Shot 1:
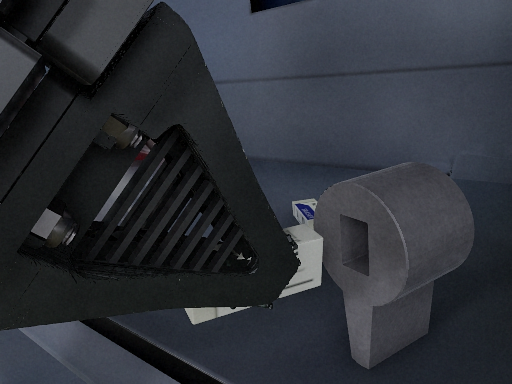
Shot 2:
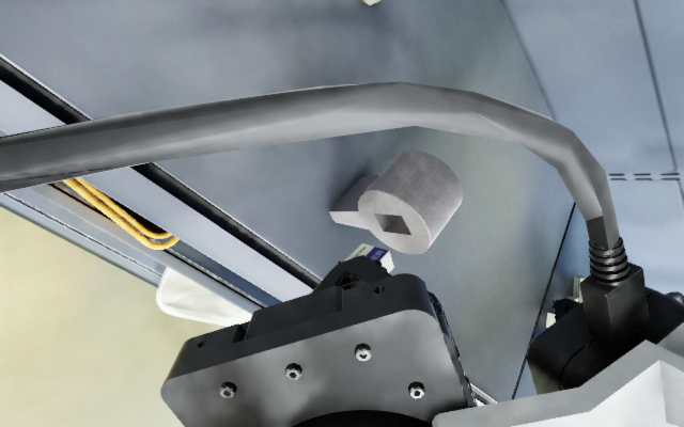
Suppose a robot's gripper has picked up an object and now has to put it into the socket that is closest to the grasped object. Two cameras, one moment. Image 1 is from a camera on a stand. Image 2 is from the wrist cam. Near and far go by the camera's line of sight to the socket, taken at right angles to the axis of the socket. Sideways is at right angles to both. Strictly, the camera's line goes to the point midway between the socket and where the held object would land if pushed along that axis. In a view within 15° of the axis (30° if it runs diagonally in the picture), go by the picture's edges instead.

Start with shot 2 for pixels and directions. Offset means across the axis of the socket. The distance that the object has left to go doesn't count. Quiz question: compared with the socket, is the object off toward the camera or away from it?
Toward it
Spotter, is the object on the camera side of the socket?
Yes
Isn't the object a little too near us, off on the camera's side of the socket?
Yes
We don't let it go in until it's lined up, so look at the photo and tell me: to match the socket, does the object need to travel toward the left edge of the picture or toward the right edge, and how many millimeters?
Toward the left edge, 4.2 mm
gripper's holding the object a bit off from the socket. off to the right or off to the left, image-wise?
to the right
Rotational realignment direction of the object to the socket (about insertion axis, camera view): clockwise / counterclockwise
counterclockwise
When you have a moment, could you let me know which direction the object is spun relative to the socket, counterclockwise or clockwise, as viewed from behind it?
Clockwise
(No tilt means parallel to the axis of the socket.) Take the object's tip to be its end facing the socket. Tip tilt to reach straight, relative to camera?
6.3° toward the camera.
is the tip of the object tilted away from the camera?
yes
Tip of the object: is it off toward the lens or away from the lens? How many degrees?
Away from the lens, 6.3°
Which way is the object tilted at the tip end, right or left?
Right
